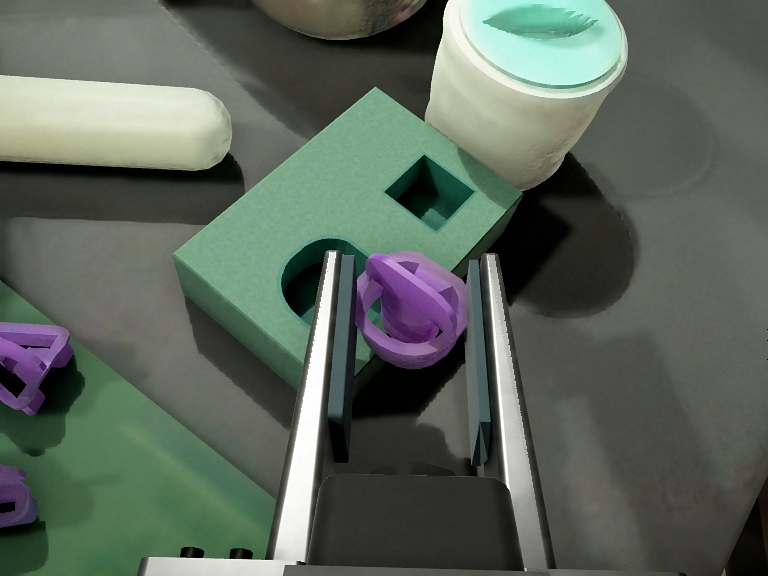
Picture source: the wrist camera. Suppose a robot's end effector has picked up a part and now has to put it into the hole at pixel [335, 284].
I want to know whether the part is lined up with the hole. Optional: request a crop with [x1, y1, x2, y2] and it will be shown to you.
[160, 126, 610, 576]
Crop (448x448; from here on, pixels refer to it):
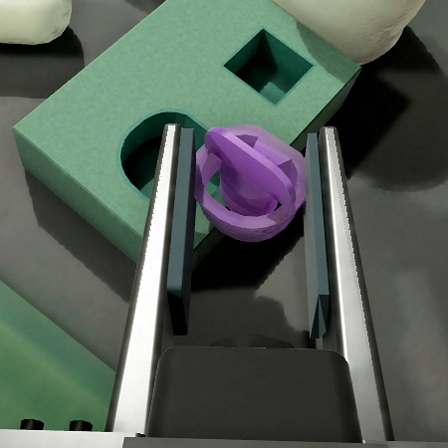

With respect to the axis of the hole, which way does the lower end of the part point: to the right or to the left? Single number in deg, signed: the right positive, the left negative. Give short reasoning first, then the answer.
Lower end at (248, 196)
20 mm back along its center line: (250, 155)
If it were straight, that would be at (263, 161)
The difference has a component of 13.8 px to the left
At about 4.29 px/mm, that's 13.8 / 4.29 = 3.2 mm
Its tail end leans asin(3.2 / 20) = 9° that way, so its lower end points to the right
So: 9

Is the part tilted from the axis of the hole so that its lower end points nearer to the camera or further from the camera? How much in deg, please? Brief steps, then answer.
If it were straight, the part would be seen about 26° from end-on
It's seen about 28° from end-on
Its tail end leans 28 - 26 = 2° further from the camera, so its lower end points nearer to the camera
So: nearer, 2°

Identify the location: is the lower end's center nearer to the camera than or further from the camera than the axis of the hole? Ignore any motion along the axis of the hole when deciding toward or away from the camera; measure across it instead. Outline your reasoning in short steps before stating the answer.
Lower end at (248, 196), hole at (174, 157)
Gap along the axis ≈ 11.8 mm
Pushed straight in, it lands at (241, 214)
Its miss has a component of 37.1 px nearer to the camera
Scale that way ≈ 3.24 px/mm
Offset = 37.1 / 3.24 = 11.5 mm
So: nearer
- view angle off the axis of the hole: 28°
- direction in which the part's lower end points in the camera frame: [0.02, 0.52, 0.86]
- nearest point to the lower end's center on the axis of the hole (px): (177, 137)
